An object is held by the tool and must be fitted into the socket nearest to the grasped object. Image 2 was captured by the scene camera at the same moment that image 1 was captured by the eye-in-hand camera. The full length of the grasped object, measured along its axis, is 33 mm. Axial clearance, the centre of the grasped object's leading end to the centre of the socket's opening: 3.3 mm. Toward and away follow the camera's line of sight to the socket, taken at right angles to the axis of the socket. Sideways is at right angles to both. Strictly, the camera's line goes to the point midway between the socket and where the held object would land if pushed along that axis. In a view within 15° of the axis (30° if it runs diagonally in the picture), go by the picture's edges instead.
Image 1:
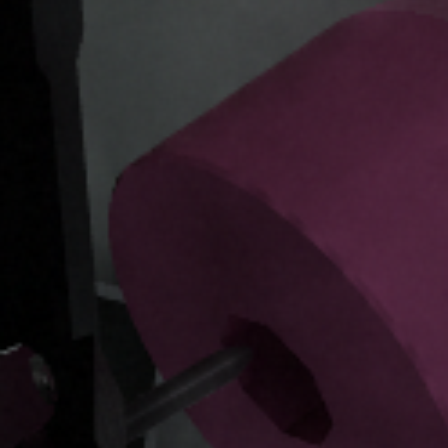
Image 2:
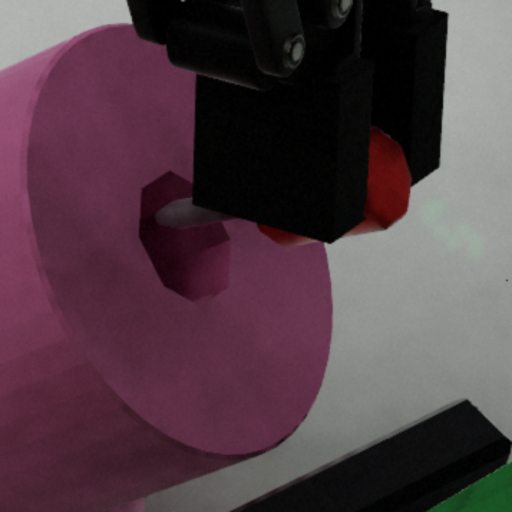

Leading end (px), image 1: [251, 349]
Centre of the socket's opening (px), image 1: [274, 380]
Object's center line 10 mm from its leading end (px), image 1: [167, 399]
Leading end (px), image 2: [157, 218]
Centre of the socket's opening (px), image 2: [185, 238]
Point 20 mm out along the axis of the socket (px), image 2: [311, 186]
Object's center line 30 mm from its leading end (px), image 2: [364, 180]
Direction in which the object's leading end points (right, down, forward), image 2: [-0.79, 0.13, 0.60]
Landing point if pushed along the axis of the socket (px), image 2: [136, 226]
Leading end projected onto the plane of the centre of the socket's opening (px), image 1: [275, 331]
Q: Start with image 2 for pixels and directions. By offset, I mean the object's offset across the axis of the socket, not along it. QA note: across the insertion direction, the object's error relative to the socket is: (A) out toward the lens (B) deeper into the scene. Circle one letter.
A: A
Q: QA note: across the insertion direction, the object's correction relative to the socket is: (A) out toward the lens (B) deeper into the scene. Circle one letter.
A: B
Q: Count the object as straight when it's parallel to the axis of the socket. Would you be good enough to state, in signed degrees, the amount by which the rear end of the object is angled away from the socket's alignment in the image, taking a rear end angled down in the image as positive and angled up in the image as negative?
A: +10°
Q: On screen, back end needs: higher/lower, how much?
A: Higher, 10°
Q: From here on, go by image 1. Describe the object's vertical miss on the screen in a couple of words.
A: Too far up
